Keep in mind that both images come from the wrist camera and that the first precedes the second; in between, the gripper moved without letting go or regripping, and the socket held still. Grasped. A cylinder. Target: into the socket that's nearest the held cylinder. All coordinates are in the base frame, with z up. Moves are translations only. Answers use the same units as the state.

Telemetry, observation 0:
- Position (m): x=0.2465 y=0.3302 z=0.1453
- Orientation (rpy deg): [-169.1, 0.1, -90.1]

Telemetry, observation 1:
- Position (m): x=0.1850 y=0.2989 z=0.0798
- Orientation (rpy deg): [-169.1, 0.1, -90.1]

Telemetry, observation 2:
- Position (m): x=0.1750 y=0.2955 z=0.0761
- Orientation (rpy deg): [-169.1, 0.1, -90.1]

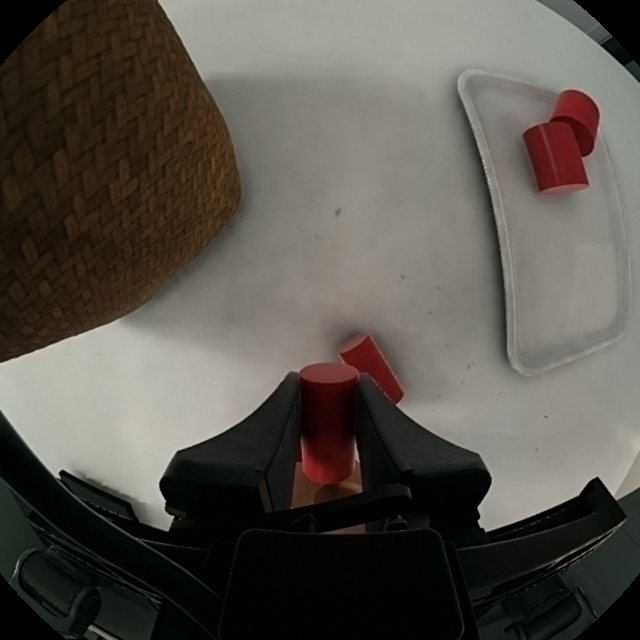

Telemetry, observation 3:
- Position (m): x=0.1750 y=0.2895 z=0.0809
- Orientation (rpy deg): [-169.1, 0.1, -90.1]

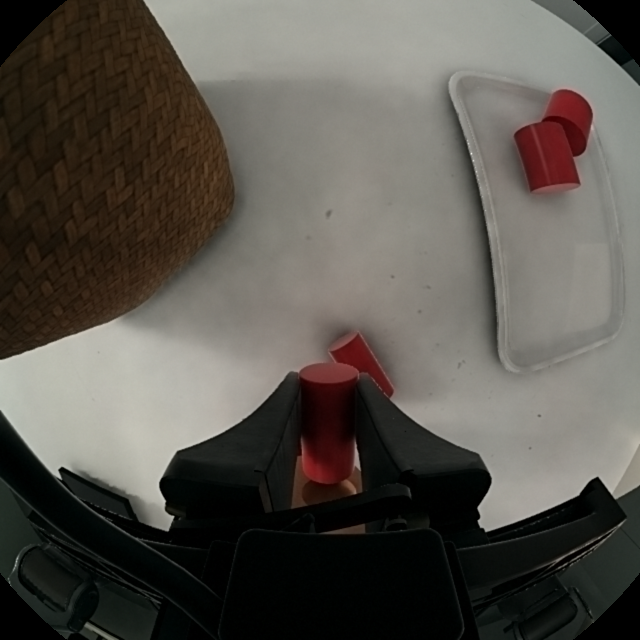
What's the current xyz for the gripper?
x=0.1750 y=0.2895 z=0.0809
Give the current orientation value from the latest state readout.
[-169.1, 0.1, -90.1]
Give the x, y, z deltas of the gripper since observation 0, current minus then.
x=-0.0715 y=-0.0407 z=-0.0644
